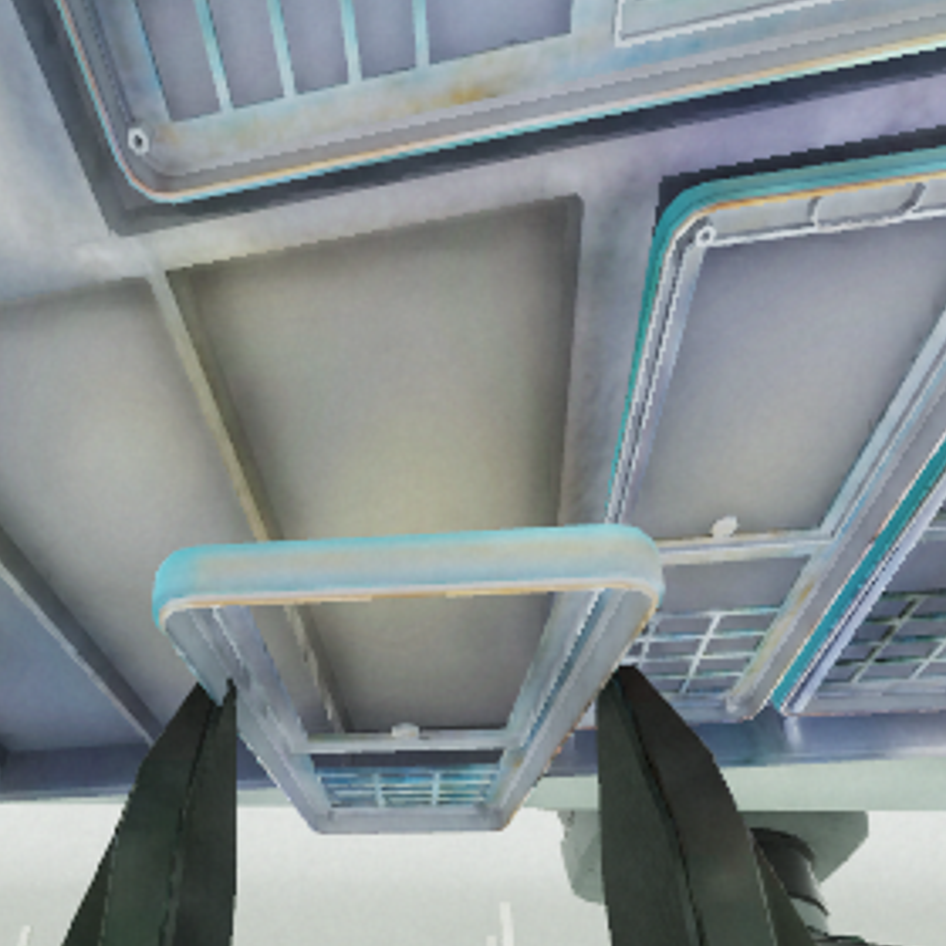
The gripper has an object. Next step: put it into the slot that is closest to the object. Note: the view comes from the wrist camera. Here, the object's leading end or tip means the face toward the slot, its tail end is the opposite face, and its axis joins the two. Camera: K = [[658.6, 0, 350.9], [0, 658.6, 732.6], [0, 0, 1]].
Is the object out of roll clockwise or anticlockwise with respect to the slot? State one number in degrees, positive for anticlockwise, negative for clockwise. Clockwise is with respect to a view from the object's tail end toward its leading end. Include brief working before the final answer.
Across its leading end, its midline runs from (268, 735) to (546, 728)
Matched to the slot, that would run from (272, 740) to (548, 722)
So it's rolled about 6° clockwise
Answer: -6

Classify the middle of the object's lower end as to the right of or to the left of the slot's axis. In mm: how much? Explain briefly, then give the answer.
Leading end at (405, 732), slot at (418, 589)
Gap along the axis ≈ 38.2 mm
Pushed straight in, it lands at (404, 590)
Its miss has a component of 14.5 px to the left
Scale that way ≈ 4.41 px/mm
Offset = 14.5 / 4.41 = 3.3 mm
Answer: 3.3 mm left

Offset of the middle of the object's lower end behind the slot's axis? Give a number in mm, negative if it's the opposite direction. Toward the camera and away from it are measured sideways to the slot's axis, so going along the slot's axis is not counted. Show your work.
Leading end at (405, 732), slot at (418, 589)
Gap along the axis ≈ 38.2 mm
Pushed straight in, it lands at (404, 590)
Its miss has a component of 0.9 px away from the viewer
Scale that way ≈ 3.14 px/mm
Offset = 0.9 / 3.14 = 0.3 mm
Answer: +0.3

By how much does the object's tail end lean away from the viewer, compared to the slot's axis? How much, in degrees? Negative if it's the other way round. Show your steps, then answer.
Leading end at (405, 732)
10 mm back along its center line: (406, 781)
If it were straight, that would be at (405, 776)
The difference has a component of 5.5 px away from the viewer
At about 2.49 px/mm, that's 5.5 / 2.49 = 2.2 mm
Its tail end leans asin(2.2 / 10) = 13° that way, so its leading end points toward the viewer
Answer: +13

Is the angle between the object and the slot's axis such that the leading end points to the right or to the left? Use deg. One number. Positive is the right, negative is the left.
-1

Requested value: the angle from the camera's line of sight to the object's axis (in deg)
71

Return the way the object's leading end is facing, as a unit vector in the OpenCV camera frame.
[0.00, -0.94, 0.33]

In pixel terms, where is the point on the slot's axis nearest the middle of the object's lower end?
(421, 731)

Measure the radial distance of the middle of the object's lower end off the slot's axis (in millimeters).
3.3
